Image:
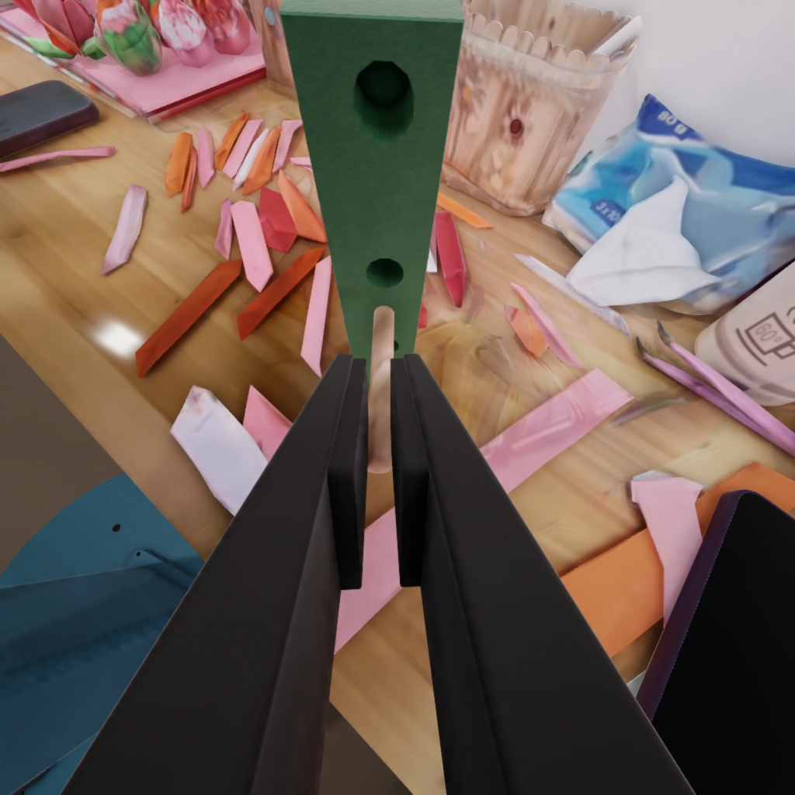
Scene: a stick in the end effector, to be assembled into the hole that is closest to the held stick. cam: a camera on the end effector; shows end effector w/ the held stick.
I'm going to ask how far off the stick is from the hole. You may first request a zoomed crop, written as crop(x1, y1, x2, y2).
crop(240, 200, 450, 410)
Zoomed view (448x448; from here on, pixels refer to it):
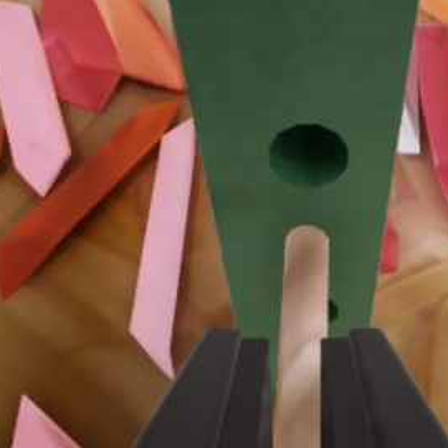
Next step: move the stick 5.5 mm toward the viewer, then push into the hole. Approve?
No. Tilt the stick's rear end 8 degrees away from the viewer, pivoting on its leading end. Then make that move, and push it straight in.
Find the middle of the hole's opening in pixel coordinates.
[308, 157]
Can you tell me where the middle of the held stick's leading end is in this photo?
[307, 239]
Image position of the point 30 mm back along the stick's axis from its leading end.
[301, 394]
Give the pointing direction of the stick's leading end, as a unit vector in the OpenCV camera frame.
[0.00, -0.85, 0.53]
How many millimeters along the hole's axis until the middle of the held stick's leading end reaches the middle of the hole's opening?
11.7 mm
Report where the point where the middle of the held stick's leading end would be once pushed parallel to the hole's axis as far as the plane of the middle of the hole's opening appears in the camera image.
[307, 183]
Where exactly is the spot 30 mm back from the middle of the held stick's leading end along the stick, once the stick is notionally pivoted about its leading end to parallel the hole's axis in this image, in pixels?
[306, 410]
